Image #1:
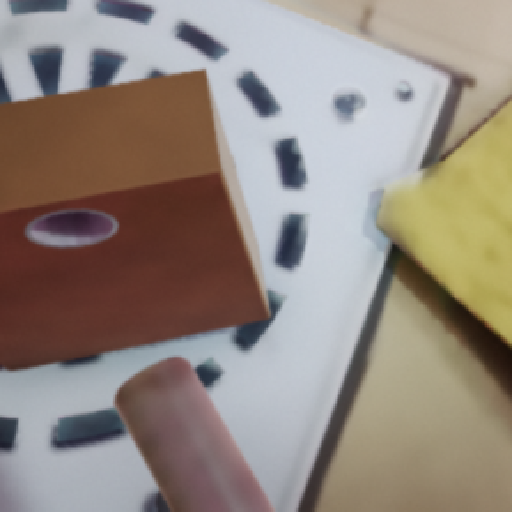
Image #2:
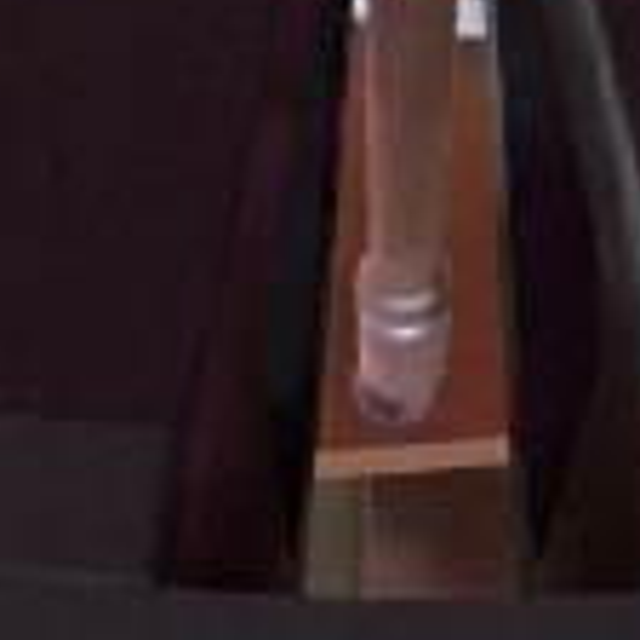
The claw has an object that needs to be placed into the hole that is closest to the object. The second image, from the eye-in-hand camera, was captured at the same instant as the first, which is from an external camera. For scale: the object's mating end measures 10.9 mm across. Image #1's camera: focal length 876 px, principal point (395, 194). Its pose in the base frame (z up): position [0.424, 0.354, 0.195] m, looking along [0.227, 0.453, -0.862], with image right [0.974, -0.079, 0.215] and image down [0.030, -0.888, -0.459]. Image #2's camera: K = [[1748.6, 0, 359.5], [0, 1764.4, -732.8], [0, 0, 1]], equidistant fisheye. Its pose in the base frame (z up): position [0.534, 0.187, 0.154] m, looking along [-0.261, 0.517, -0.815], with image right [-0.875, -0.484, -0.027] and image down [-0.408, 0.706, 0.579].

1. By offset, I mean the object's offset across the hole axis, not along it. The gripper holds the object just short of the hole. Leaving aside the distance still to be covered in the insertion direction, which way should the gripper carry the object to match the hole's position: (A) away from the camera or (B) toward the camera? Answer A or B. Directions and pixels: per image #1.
A
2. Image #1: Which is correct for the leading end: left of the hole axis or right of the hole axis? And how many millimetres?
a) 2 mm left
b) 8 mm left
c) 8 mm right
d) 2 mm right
c
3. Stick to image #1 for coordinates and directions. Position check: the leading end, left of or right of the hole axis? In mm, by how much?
Right, 8 mm
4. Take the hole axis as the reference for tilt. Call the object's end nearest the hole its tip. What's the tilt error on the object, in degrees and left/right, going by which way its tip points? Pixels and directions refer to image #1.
21.0° left
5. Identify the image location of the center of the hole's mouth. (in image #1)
(72, 229)
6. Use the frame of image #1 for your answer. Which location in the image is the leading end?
(149, 376)
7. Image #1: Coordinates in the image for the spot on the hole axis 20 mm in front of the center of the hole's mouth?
(82, 355)
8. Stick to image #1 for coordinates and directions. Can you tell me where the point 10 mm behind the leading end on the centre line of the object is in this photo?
(184, 440)
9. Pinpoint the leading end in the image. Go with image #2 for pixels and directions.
(402, 367)
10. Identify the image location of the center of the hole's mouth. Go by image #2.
(391, 386)
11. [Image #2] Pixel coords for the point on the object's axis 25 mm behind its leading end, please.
(404, 303)
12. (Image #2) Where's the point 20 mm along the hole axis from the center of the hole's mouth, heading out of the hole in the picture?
(444, 346)
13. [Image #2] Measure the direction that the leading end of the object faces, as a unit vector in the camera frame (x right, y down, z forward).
[0.01, 0.82, 0.58]
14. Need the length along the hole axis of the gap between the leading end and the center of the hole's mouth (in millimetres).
26 mm
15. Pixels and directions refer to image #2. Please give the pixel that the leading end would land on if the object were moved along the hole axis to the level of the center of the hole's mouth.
(334, 419)
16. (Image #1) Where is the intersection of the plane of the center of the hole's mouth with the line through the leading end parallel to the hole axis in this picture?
(130, 204)
